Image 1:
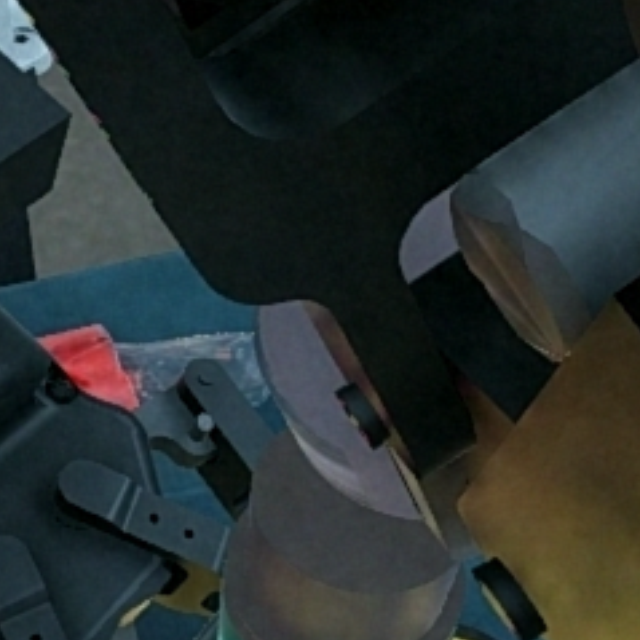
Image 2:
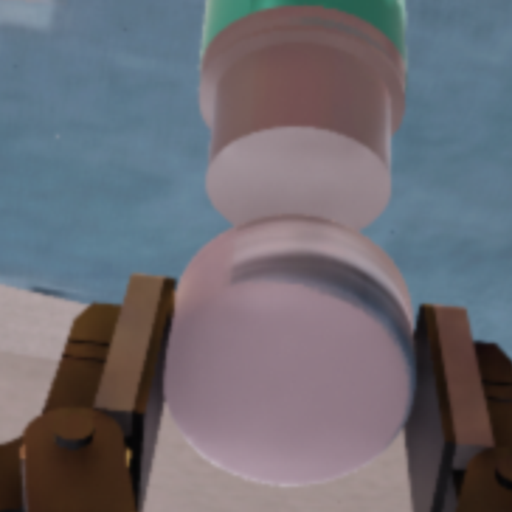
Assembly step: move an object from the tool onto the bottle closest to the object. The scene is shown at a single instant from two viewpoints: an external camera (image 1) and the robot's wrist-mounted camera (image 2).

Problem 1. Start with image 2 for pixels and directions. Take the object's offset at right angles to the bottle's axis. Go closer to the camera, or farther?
Closer.
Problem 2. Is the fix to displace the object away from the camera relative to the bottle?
No
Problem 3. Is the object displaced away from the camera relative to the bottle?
Yes
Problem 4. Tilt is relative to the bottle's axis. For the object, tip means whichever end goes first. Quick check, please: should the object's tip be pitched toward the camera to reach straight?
Yes
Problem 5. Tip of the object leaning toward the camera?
No
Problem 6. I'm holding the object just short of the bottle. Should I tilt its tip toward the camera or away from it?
Toward the camera.
